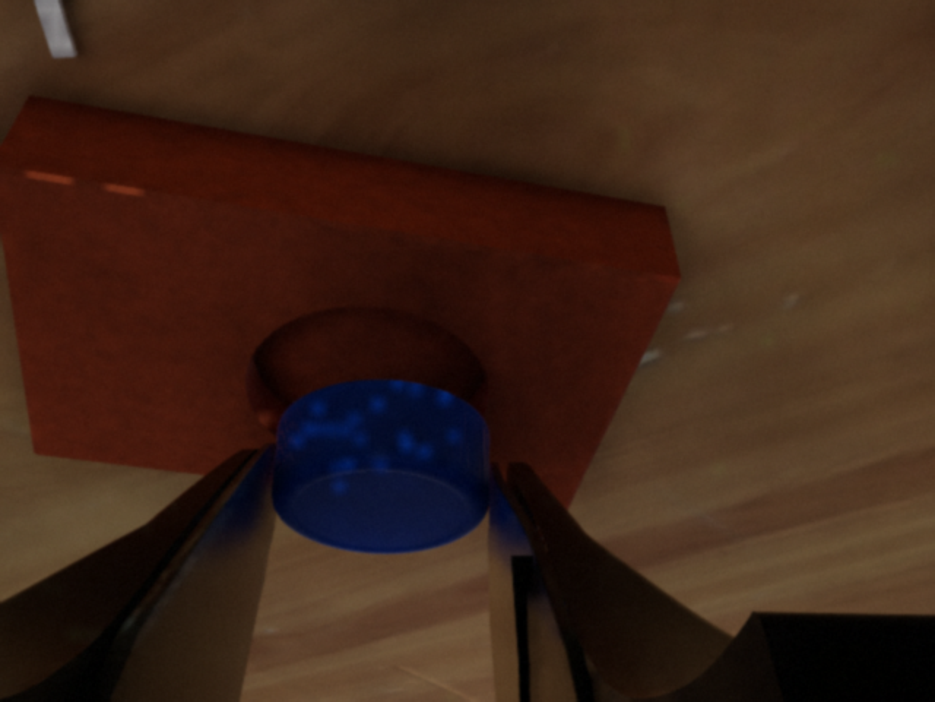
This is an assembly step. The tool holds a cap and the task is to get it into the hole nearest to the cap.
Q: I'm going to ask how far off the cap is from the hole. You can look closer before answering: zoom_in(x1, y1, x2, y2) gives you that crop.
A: zoom_in(110, 150, 640, 680)
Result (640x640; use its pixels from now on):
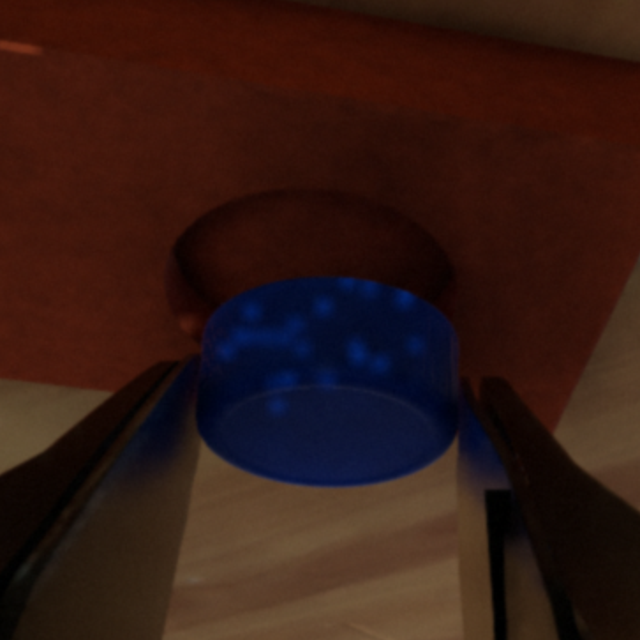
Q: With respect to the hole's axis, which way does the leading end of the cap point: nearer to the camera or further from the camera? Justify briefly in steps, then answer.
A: If it were straight, the cap would be seen about 51° from end-on
It's seen about 60° from end-on
Its tail end leans 60 - 51 = 9° further from the camera, so its leading end points nearer to the camera
So: Nearer
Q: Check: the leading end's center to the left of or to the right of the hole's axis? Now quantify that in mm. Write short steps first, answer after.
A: Leading end at (331, 346), hole at (311, 294)
Gap along the axis ≈ 8.3 mm
Pushed straight in, it lands at (335, 294)
Its miss has a component of 23.3 px to the right
Scale that way ≈ 8.09 px/mm
Offset = 23.3 / 8.09 = 2.9 mm
So: Right, 2.9 mm
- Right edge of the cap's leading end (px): (457, 353)
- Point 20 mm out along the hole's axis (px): (300, 427)
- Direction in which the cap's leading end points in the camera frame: [-0.01, -0.81, 0.58]
